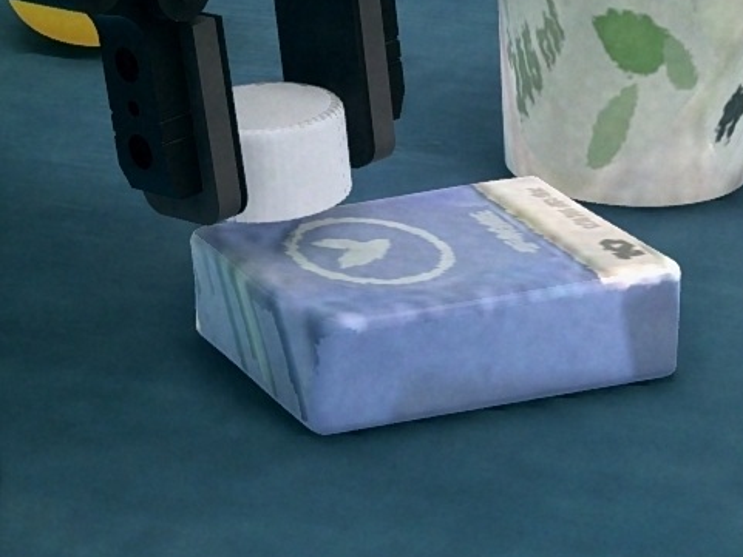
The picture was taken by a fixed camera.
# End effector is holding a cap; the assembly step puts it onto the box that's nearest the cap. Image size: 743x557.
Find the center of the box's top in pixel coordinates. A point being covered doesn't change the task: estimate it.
[432, 242]
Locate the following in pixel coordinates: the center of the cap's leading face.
[269, 193]
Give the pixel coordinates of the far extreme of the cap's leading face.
[272, 165]
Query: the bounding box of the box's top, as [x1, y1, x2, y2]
[185, 171, 682, 323]
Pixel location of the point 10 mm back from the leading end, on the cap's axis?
[265, 142]
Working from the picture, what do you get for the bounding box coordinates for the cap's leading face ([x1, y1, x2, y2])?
[188, 165, 351, 223]
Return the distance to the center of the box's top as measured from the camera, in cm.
67.1 cm
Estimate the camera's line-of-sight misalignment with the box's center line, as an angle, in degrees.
69
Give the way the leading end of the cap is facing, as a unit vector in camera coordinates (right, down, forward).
[0.06, 0.92, 0.38]
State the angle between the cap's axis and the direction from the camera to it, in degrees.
70
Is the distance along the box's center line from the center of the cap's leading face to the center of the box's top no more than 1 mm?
No
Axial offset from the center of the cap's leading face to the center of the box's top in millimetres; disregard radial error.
8.3 mm
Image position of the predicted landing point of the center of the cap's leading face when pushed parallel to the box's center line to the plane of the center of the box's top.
[268, 236]
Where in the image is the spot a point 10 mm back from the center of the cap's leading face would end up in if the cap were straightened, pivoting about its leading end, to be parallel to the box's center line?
[271, 141]
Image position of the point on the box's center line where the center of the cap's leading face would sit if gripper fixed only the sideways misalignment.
[434, 200]
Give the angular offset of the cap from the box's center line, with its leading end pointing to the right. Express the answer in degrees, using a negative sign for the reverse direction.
+6
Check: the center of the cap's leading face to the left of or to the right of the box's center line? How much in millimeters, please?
29.9 mm left
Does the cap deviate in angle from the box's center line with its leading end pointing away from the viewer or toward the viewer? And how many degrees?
0°
